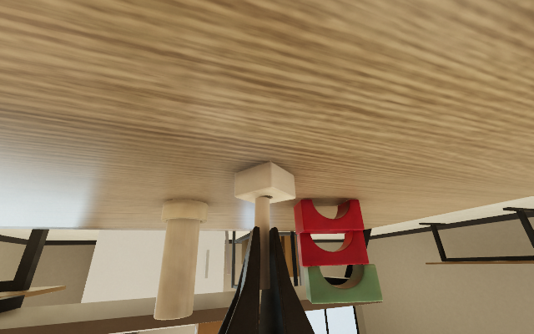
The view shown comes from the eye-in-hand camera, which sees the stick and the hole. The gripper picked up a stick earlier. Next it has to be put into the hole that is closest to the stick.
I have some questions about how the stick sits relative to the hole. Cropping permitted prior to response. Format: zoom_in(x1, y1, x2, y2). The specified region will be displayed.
zoom_in(230, 180, 330, 280)
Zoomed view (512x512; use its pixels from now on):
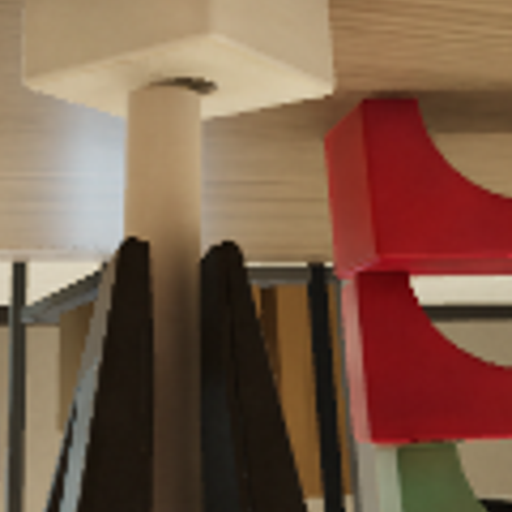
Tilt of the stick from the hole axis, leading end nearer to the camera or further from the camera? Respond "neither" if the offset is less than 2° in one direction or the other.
neither
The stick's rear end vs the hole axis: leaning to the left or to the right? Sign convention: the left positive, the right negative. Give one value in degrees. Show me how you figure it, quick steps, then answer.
Leading end at (163, 94)
30 mm back along its center line: (161, 363)
If it were straight, that would be at (171, 363)
The difference has a component of 9.6 px to the left
At about 9.11 px/mm, that's 9.6 / 9.11 = 1.1 mm
Its rear end leans asin(1.1 / 30) = 2° that way, so its leading end points to the right
Answer: 2
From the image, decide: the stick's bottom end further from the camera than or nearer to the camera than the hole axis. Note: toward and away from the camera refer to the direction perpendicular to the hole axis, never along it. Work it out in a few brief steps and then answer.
Leading end at (163, 94), hole at (179, 90)
Gap along the axis ≈ 2.1 mm
Pushed straight in, it lands at (163, 77)
Its miss has a component of 13.1 px nearer to the camera
Scale that way ≈ 2.23 px/mm
Offset = 13.1 / 2.23 = 5.9 mm
Answer: Nearer
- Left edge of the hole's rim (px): (141, 91)
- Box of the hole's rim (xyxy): [141, 79, 217, 100]
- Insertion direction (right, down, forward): [-0.04, -0.92, 0.39]
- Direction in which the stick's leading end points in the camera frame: [0.00, -0.92, 0.39]
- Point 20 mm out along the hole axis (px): (184, 255)
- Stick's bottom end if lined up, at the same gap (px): (179, 106)
